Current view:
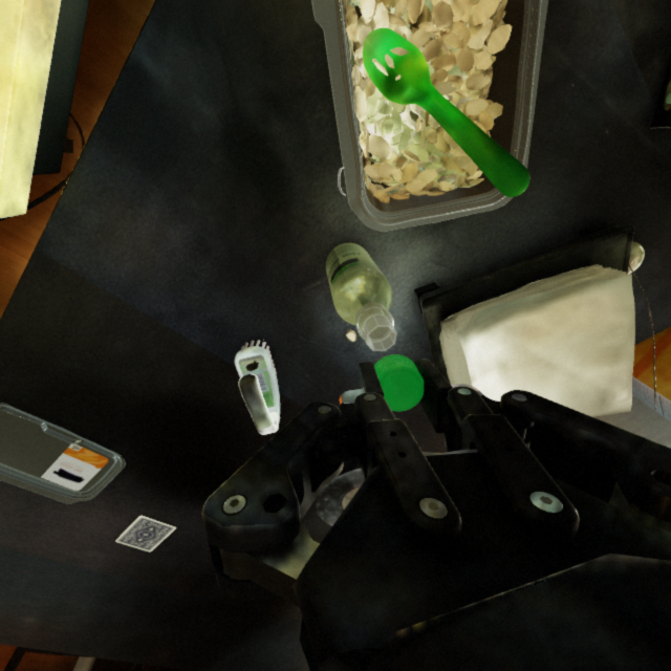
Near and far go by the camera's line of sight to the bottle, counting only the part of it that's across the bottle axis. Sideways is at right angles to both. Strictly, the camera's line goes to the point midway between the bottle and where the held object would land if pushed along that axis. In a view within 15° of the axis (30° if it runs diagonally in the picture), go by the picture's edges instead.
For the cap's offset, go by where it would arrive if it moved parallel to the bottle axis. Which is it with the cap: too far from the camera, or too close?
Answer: Too far from the camera, 4 mm.
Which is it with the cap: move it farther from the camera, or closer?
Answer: Move it closer to the camera, 4 mm.
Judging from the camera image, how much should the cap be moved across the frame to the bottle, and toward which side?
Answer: 2 mm toward the right
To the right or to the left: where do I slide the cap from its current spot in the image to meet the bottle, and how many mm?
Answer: To the right, 2 mm
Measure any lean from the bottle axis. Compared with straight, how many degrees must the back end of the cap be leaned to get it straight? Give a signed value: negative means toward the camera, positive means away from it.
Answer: +12.3°
